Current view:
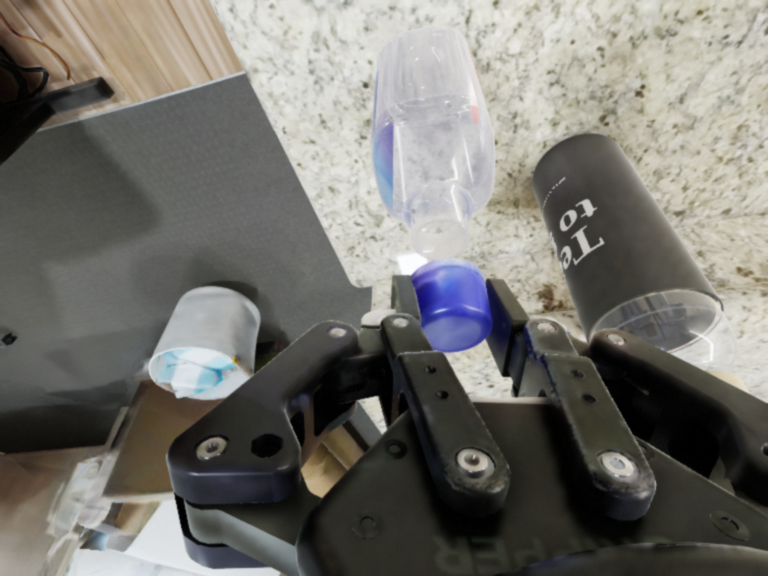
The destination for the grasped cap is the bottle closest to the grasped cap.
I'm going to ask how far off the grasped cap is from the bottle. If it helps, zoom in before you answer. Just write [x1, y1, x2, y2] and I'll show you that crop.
[350, 160, 540, 350]
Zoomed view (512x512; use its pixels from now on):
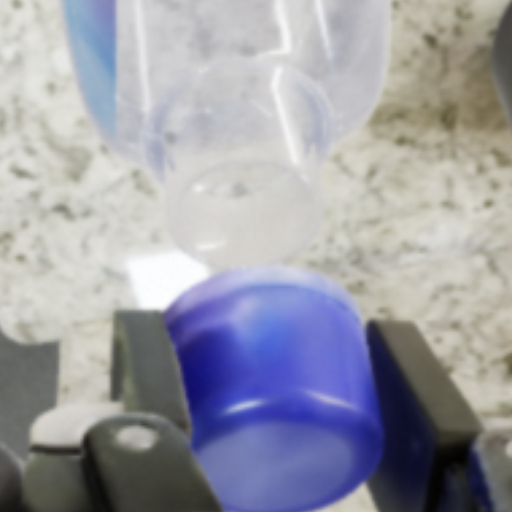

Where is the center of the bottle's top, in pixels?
(245, 215)

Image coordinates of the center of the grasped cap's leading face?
(256, 336)

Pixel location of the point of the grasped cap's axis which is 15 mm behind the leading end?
(267, 418)

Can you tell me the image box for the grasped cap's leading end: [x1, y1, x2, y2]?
[153, 263, 362, 400]

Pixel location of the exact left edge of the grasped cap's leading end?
(153, 349)

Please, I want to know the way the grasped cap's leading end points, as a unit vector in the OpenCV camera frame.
[-0.01, -0.76, 0.65]

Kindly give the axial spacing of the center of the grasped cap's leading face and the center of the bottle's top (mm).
24.7

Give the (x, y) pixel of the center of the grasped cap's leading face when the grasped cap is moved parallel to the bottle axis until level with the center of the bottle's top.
(245, 222)

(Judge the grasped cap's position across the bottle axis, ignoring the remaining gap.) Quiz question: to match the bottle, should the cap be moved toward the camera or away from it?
Toward it

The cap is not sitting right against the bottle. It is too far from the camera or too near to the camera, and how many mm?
Too far from the camera, by 1.7 mm.
